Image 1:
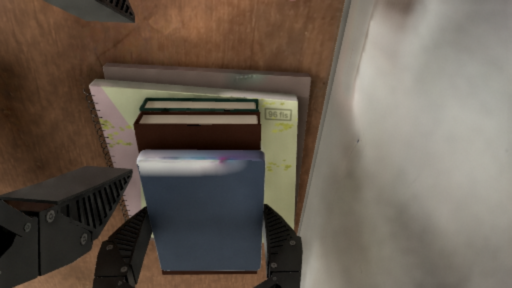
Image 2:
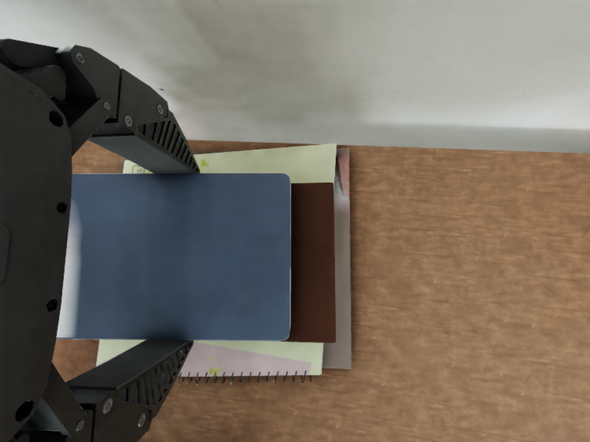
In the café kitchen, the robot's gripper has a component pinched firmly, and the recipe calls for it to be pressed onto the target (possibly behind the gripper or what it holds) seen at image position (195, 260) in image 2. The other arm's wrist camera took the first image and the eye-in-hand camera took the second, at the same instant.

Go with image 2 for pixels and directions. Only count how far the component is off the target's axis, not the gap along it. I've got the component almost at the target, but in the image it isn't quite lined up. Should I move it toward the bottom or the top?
bottom

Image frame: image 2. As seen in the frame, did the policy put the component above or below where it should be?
Above

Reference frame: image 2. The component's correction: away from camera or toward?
Toward the camera.

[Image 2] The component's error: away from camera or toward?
Away from the camera.

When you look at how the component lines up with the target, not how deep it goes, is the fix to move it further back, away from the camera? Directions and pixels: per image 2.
No

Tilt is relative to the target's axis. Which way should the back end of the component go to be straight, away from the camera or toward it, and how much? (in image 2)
Away from the camera, 4 degrees.

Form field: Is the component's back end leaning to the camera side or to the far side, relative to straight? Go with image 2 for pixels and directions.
The back end leans 4° to the camera side.
